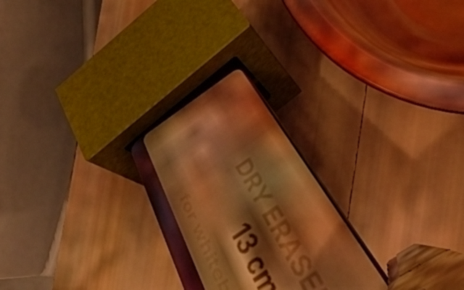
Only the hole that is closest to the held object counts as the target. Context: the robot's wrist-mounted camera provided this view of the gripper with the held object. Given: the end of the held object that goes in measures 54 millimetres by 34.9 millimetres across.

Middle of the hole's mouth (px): (201, 120)
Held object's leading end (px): (204, 127)
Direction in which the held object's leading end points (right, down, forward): [-0.39, -0.68, 0.62]
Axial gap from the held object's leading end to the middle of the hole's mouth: 3.7 mm
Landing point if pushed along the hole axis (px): (200, 120)
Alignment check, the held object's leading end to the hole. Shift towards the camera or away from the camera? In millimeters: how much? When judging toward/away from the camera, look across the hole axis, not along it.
Away, 0.5 mm
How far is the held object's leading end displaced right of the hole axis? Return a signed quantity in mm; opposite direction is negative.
-0.4
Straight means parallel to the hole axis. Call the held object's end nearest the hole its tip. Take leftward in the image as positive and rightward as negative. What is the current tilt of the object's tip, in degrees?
-3°
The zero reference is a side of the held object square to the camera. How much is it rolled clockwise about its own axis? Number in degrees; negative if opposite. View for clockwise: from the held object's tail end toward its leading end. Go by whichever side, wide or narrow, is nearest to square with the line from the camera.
-11
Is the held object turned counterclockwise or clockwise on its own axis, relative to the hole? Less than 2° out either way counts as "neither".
Clockwise
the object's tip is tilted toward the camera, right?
no
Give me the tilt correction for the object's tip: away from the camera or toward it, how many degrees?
Toward the camera, 7°
